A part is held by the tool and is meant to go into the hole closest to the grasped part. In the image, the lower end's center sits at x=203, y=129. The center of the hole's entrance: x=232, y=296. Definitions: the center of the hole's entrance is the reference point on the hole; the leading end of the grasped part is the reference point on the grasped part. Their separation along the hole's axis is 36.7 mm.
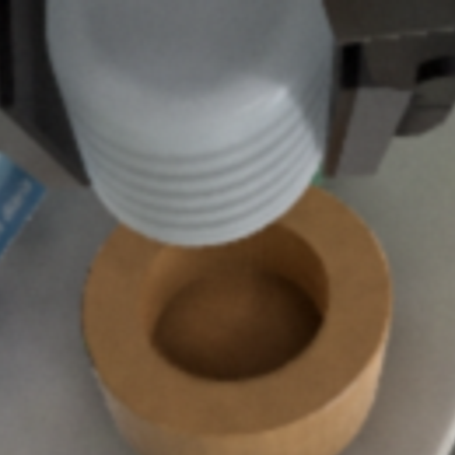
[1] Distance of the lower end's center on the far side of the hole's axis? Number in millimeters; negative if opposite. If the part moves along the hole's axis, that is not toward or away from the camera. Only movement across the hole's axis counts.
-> -1.2
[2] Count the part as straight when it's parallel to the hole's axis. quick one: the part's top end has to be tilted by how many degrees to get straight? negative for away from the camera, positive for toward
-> -12°
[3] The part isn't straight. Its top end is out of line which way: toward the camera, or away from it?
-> toward
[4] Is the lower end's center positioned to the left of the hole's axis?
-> Yes
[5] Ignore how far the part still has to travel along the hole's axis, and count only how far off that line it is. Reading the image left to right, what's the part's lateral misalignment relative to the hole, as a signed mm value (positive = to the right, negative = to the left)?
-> -1.6 mm
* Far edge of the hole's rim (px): x=224, y=217
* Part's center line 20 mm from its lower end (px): x=185, y=9
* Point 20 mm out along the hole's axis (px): x=224, y=212
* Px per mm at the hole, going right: 6.2
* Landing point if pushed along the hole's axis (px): x=223, y=304
